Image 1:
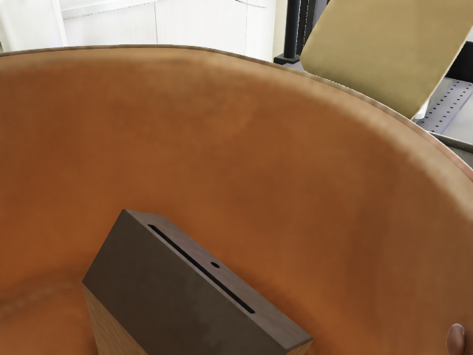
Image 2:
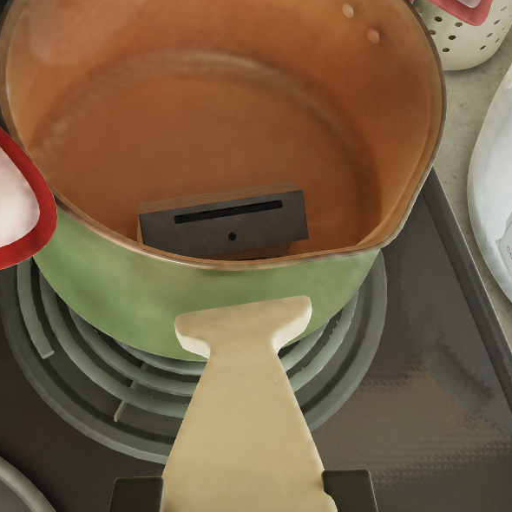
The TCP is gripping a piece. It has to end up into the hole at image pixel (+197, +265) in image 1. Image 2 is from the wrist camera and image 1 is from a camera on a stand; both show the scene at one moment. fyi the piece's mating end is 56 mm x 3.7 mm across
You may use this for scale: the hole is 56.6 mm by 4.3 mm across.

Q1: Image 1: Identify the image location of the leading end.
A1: [345, 94]

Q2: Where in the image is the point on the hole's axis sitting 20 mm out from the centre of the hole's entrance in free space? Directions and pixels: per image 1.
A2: [224, 219]

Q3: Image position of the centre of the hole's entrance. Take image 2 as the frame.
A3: [228, 211]

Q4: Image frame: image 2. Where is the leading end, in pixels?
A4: [243, 306]

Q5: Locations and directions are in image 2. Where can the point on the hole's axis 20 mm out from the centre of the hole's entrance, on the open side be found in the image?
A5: [232, 218]

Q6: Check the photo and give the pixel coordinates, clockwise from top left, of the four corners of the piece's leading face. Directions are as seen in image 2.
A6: [189, 311], [297, 295], [298, 300], [189, 316]

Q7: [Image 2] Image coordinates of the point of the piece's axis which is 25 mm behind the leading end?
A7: [243, 313]

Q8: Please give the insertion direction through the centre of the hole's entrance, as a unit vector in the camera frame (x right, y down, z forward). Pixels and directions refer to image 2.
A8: [-0.15, -0.16, 0.98]

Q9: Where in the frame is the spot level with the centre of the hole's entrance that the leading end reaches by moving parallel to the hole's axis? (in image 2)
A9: [226, 261]

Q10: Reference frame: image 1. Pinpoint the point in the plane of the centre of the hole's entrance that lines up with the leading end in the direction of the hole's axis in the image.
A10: [238, 271]

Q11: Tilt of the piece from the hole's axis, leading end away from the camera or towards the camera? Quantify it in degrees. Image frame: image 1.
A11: 10.9° away

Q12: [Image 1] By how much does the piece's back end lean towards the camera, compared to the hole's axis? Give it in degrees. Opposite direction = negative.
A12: 10.9

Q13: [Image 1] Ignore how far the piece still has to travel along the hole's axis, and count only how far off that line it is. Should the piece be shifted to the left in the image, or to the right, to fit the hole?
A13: It should be shifted to the left.

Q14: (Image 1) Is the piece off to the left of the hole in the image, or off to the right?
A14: It's off to the right.

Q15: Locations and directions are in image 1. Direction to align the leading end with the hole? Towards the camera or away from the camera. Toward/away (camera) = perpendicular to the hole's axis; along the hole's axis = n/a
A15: towards

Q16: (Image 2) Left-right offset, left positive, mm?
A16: 1.5 mm
